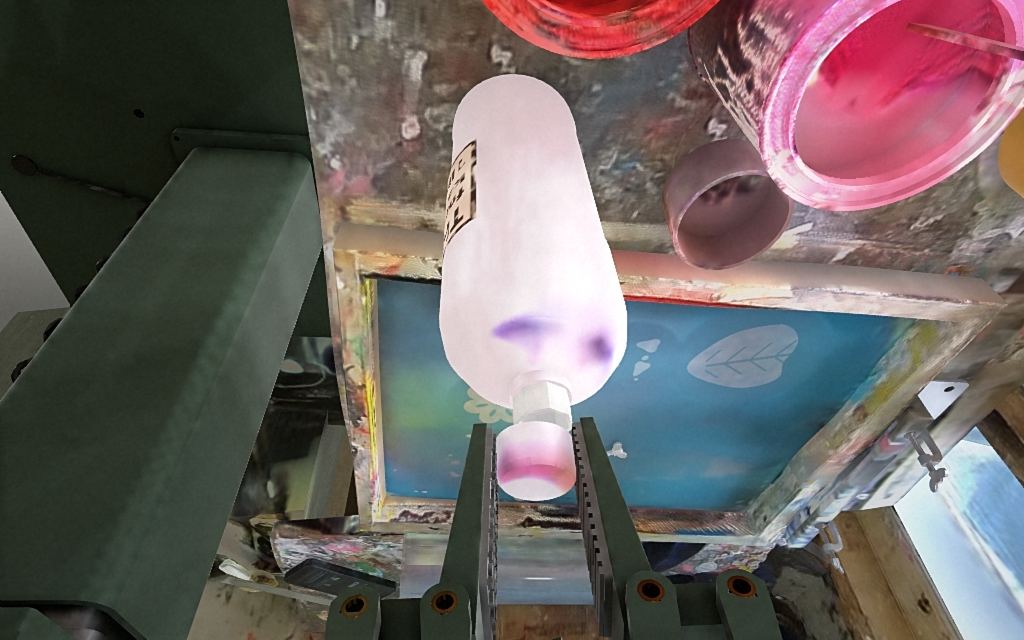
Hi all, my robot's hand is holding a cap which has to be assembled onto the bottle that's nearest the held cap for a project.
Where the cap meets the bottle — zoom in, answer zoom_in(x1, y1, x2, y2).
zoom_in(490, 390, 620, 520)
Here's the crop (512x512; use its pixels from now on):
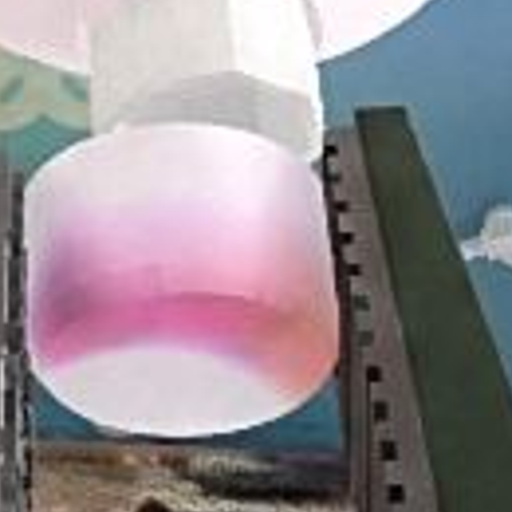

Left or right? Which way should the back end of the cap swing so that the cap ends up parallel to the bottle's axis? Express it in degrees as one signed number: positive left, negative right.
-0.1

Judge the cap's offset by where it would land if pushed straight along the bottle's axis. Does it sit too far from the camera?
No.

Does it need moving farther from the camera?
Yes.

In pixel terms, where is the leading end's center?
(174, 210)

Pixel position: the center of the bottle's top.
(210, 141)

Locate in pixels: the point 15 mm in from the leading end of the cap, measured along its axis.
(184, 359)

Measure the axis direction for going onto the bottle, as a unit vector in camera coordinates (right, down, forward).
[-0.03, -0.70, 0.72]

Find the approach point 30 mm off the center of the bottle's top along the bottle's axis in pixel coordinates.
(234, 432)

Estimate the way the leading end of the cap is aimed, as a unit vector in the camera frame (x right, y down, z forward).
[-0.03, -0.69, 0.72]

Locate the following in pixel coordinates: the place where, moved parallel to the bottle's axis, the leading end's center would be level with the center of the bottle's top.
(167, 114)
